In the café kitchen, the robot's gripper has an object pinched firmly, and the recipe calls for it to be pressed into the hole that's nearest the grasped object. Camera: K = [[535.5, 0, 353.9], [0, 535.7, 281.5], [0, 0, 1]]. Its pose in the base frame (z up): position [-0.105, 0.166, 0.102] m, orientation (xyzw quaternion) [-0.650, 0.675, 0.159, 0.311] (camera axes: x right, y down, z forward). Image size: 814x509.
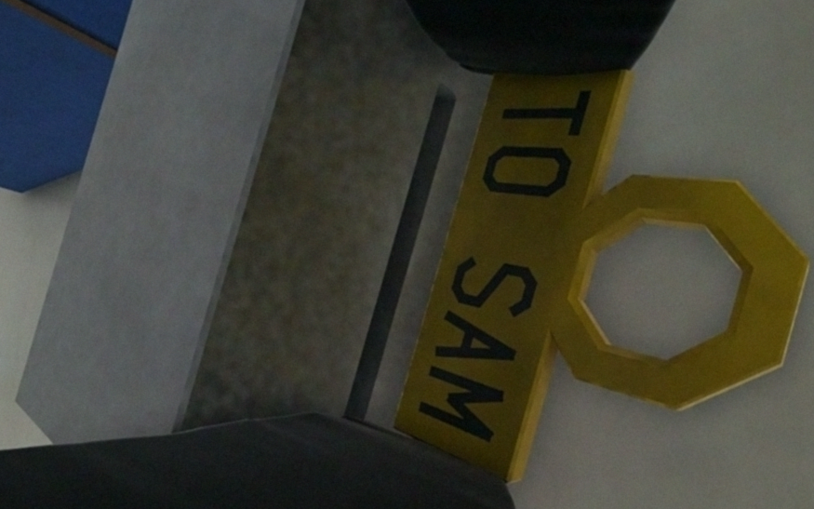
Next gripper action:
Shift the object 2.5 mm toward the bottom of the picture and 0.6 mm nearer to the camera. Then slide it straight in.
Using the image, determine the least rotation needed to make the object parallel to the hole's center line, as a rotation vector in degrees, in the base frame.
[0, 0, 0]
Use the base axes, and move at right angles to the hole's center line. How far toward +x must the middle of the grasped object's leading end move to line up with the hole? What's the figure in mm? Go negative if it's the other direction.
-2.4
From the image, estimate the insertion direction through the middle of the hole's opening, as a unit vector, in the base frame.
[0.31, 0.95, 0.00]
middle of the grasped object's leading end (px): (449, 249)
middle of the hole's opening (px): (400, 257)
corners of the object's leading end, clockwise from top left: (492, 69), (505, 84), (407, 424), (391, 425)
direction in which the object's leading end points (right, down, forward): [-0.73, -0.20, 0.66]
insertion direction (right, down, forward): [-0.73, -0.20, 0.66]
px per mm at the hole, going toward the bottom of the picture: 6.9
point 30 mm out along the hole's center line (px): (618, 306)
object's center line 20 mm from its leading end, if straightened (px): (601, 279)
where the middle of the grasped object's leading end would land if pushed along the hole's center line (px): (406, 241)
